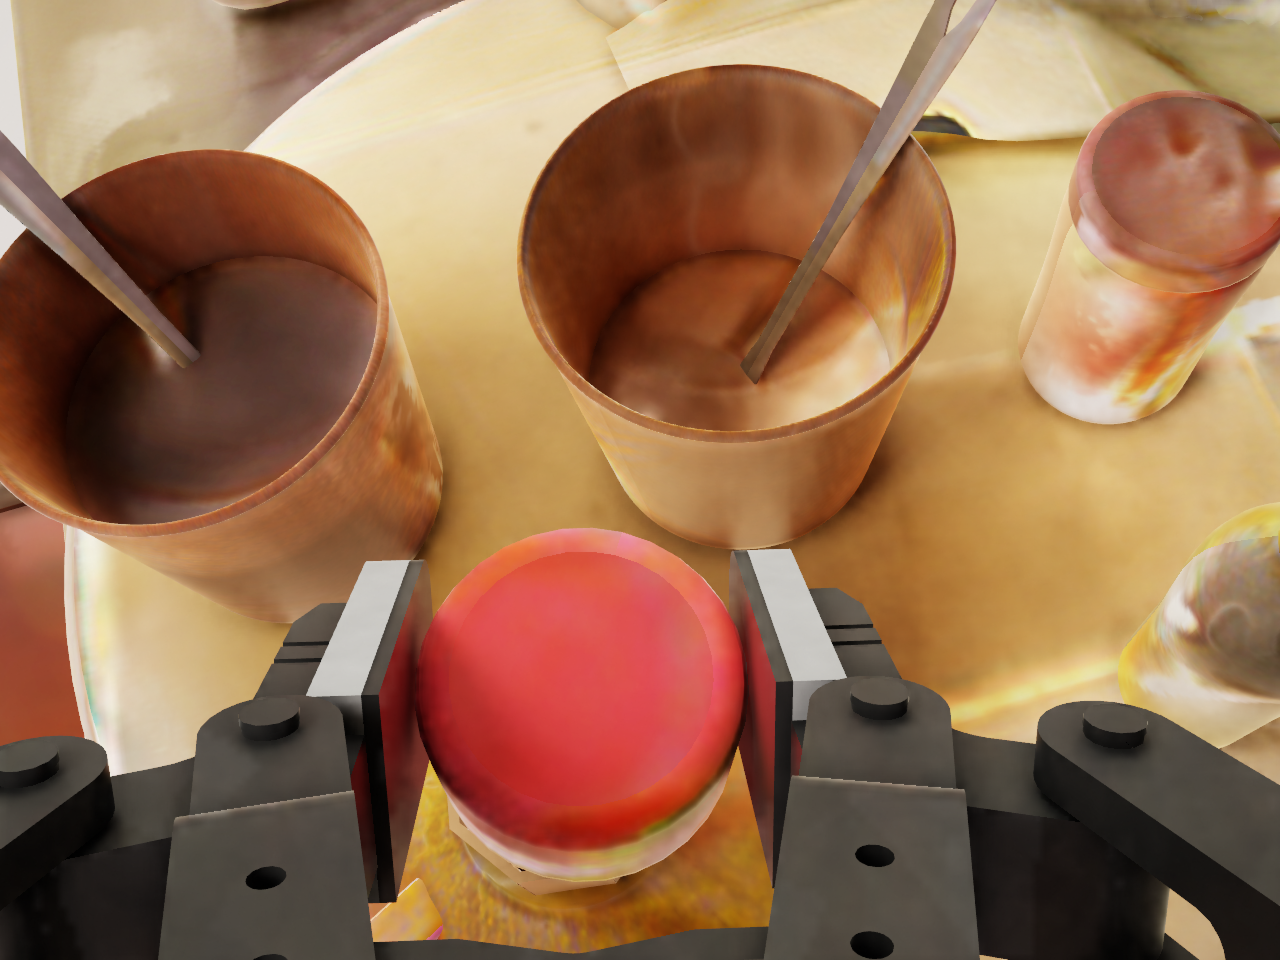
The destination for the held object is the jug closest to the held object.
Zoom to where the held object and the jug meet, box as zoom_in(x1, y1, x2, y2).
zoom_in(330, 460, 830, 960)
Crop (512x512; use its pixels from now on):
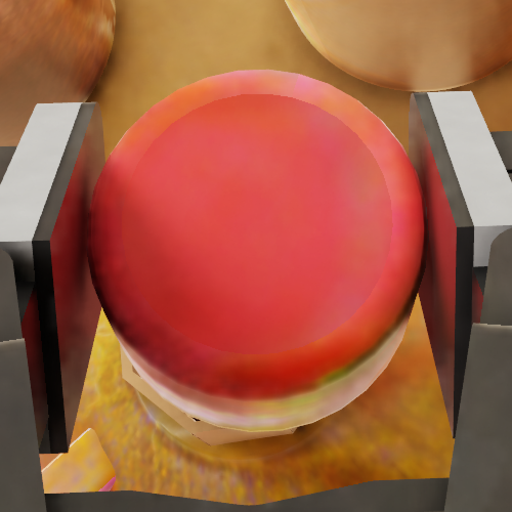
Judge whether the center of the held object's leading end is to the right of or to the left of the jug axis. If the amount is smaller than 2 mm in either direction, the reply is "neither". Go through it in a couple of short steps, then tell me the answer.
Leading end at [261, 276], jug at [224, 317]
Gap along the axis ≈ 21.6 mm
Pushed straight on, it lands at [281, 311]
Its miss has a component of 57.0 px to the right
Scale that way ≈ 7.54 px/mm
Offset = 57.0 / 7.54 = 7.6 mm
Answer: Right
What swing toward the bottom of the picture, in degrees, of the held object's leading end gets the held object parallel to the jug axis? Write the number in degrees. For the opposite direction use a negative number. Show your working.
Leading end at [261, 276]
20 mm back along its center line: [258, 223]
If it were straight, that would be at [237, 234]
The difference has a component of 10.9 px toward the top of the picture
At about 9.47 px/mm, that's 10.9 / 9.47 = 1.2 mm
Its back end leans asin(1.2 / 20) = 3° that way, so its leading end points toward the bottom of the picture
Answer: -3
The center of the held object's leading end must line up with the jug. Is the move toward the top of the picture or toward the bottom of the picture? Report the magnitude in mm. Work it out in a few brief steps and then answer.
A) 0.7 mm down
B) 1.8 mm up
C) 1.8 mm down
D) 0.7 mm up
Leading end at [261, 276], jug at [224, 317]
Gap along the axis ≈ 21.6 mm
Pushed straight on, it lands at [281, 311]
Its miss has a component of 5.4 px toward the top of the picture
Scale that way ≈ 7.64 px/mm
Offset = 5.4 / 7.64 = 0.7 mm
Answer: A
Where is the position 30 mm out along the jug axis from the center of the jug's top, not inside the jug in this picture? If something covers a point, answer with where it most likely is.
[185, 267]
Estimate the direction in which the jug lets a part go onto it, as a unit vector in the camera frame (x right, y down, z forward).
[0.08, 0.39, 0.92]
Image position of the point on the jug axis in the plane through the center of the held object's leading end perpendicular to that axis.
[197, 283]
